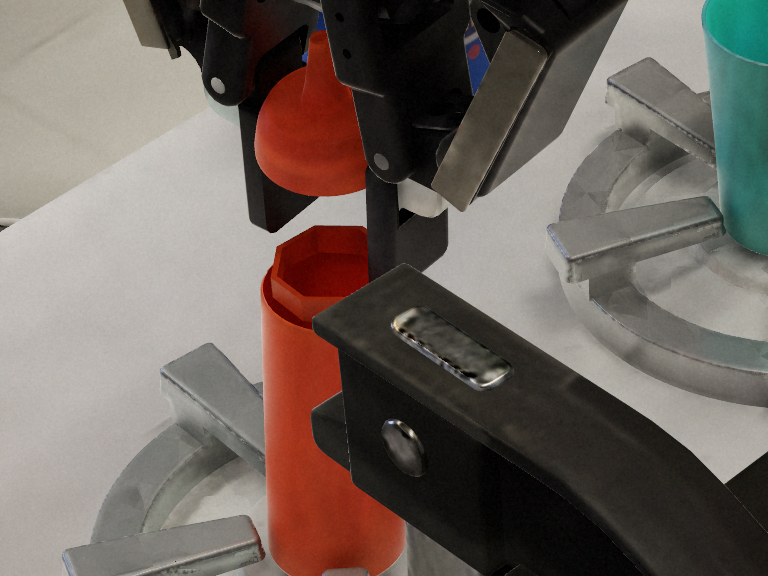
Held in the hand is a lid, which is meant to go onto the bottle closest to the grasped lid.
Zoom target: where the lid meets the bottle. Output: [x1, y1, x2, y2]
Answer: [120, 0, 570, 450]
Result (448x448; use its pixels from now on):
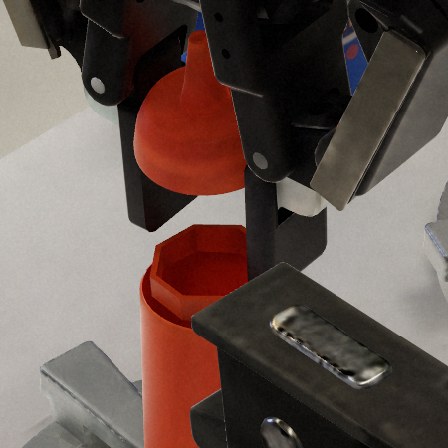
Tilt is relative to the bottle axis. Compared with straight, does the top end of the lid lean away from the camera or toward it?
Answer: toward
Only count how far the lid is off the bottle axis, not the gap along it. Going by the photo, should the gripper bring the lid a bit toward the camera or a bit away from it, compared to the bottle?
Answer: A bit toward the camera, 5.8 mm.
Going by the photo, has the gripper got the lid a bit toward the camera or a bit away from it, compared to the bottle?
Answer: A bit away from the camera, 5.8 mm.
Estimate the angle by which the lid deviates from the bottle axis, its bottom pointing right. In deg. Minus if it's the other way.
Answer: 3
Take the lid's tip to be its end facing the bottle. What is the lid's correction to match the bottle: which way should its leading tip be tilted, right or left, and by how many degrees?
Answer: Left, 3 degrees
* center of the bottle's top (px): (211, 261)
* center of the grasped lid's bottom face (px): (211, 142)
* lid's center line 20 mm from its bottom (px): (200, 78)
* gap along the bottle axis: 30.1 mm
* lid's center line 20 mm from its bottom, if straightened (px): (204, 71)
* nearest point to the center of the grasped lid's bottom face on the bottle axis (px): (201, 159)
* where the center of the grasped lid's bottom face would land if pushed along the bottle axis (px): (221, 245)
